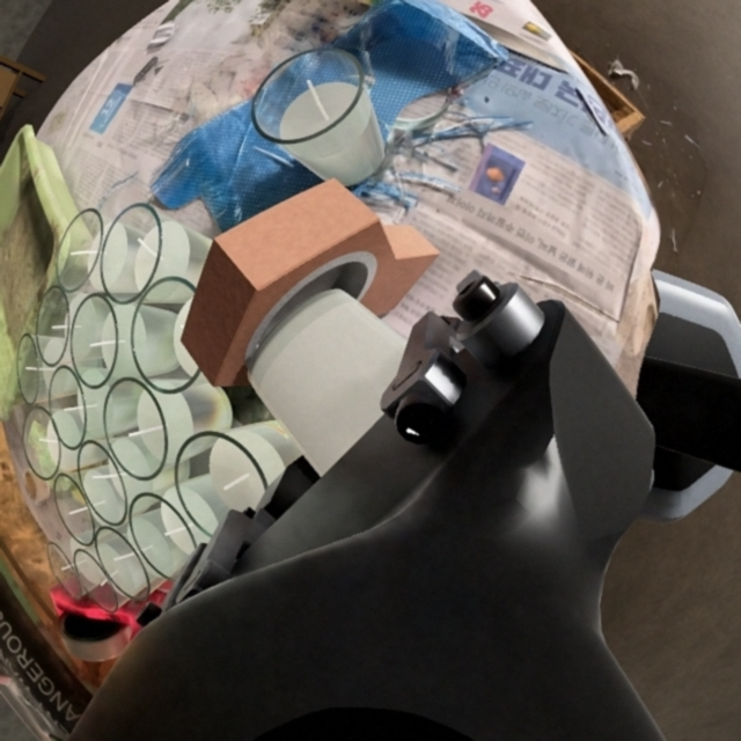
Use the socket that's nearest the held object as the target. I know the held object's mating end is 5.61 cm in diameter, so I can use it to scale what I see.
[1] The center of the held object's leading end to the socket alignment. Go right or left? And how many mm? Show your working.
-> Leading end at [296, 335], socket at [314, 315]
Gap along the axis ≈ 2.2 mm
Pushed straight in, it lands at [292, 331]
Its miss has a component of 26.7 px left
Scale that way ≈ 2.41 px/mm
Offset = 26.7 / 2.41 = 11.1 mm
=> 11.1 mm right

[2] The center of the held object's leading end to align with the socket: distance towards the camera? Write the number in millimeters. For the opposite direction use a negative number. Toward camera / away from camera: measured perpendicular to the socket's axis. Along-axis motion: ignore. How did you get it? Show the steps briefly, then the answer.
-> Leading end at [296, 335], socket at [314, 315]
Gap along the axis ≈ 2.2 mm
Pushed straight in, it lands at [292, 331]
Its miss has a component of 2.5 px towards the camera
Scale that way ≈ 0.82 px/mm
Offset = 2.5 / 0.82 = 3.0 mm
=> -3.0

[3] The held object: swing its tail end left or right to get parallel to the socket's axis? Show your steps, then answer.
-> Leading end at [296, 335]
30 mm back along its center line: [346, 388]
If it were straight, that would be at [343, 390]
The difference has a component of 2.9 px right
At about 2.54 px/mm, that's 2.9 / 2.54 = 1.1 mm
Its tail end leans asin(1.1 / 30) = 2° that way, so its leading end points left
=> Left

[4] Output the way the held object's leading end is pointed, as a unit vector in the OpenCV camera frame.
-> [-0.69, -0.71, 0.12]
